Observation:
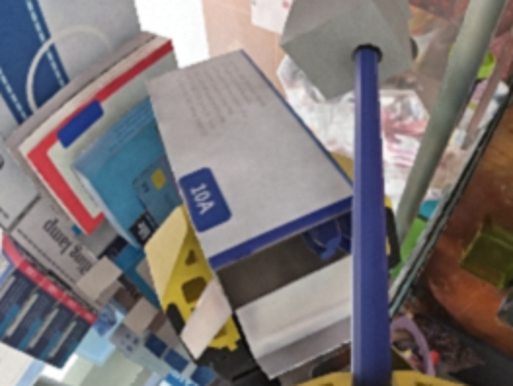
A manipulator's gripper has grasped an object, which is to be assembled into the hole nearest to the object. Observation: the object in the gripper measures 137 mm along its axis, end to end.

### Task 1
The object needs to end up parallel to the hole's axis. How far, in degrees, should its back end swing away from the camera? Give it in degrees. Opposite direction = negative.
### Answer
-6

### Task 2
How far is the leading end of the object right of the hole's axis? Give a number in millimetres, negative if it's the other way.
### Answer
-0.2
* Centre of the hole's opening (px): [367, 55]
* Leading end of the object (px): [366, 56]
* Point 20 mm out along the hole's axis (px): [366, 91]
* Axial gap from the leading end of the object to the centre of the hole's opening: 0.8 mm
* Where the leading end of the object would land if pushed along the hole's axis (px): [366, 55]
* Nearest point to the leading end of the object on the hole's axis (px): [367, 57]
